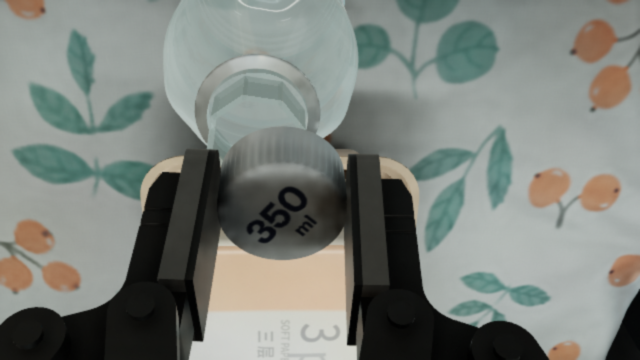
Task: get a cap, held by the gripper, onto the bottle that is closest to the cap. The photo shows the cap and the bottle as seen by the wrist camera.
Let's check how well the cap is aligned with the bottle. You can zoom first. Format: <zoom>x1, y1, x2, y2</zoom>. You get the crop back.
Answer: <zoom>160, 60, 410, 310</zoom>
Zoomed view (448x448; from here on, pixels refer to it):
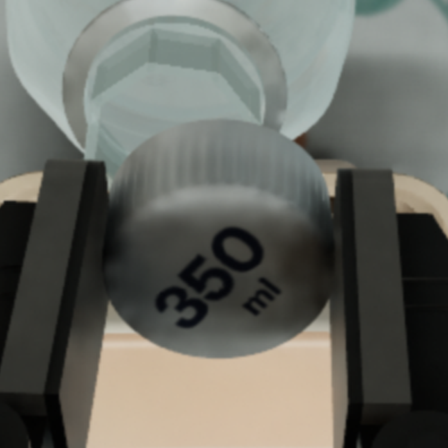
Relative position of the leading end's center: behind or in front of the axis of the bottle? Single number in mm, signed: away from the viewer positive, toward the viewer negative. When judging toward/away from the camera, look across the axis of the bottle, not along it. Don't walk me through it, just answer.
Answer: 6.6
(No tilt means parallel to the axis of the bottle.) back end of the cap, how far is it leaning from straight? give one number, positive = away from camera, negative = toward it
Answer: +8°
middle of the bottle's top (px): (171, 144)
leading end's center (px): (219, 208)
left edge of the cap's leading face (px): (108, 204)
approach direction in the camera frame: [-0.04, -0.52, 0.85]
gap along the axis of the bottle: 5.4 mm
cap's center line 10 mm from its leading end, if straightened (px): (219, 248)
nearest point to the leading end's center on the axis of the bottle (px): (170, 163)
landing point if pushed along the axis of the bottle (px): (219, 188)
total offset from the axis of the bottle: 9.4 mm
